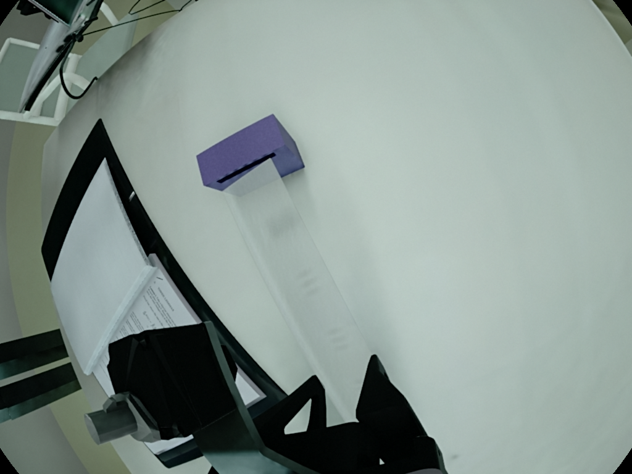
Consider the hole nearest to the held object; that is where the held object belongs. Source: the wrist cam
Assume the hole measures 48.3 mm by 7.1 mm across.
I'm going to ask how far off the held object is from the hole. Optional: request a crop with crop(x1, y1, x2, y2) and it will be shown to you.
crop(110, 50, 430, 370)
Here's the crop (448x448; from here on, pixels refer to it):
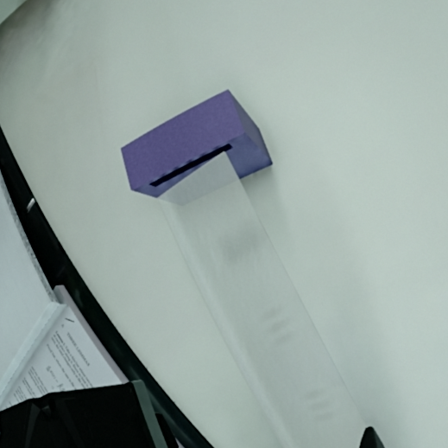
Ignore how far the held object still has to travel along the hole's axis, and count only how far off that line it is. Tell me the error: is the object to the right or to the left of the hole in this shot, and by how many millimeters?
To the left, 1.8 millimeters
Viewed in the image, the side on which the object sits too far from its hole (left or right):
Left
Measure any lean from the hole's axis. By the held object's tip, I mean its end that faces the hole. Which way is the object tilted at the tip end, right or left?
Left
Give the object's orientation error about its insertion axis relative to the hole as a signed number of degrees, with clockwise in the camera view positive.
-4°
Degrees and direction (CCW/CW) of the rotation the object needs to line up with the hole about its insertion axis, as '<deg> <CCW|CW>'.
4 CW
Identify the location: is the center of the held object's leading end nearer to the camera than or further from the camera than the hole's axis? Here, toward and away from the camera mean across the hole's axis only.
nearer
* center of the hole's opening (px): [189, 165]
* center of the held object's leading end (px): [189, 175]
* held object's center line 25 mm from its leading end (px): [210, 219]
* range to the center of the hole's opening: 19.3 cm
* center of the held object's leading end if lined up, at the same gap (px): [194, 178]
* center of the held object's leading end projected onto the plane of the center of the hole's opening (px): [185, 162]
